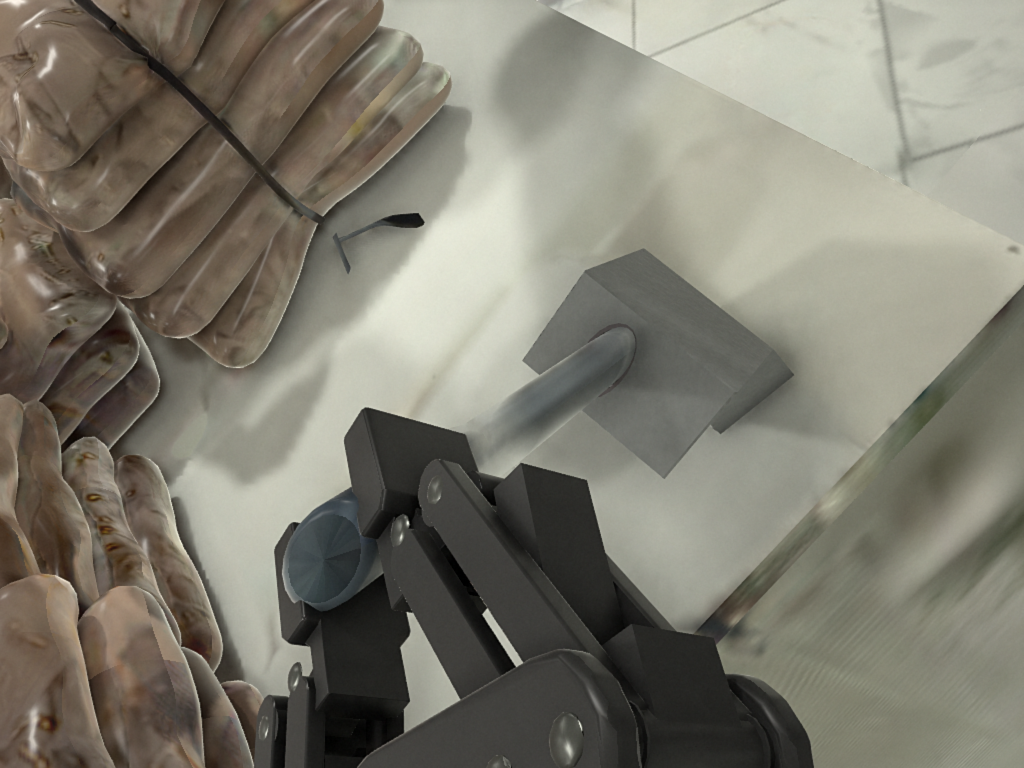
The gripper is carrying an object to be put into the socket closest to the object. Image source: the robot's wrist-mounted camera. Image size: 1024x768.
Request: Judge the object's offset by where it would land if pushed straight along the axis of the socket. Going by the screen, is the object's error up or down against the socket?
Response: The error is up on the screen.
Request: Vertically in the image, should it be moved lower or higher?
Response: Lower
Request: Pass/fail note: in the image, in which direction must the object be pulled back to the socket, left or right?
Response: Left
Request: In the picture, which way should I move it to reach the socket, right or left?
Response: left
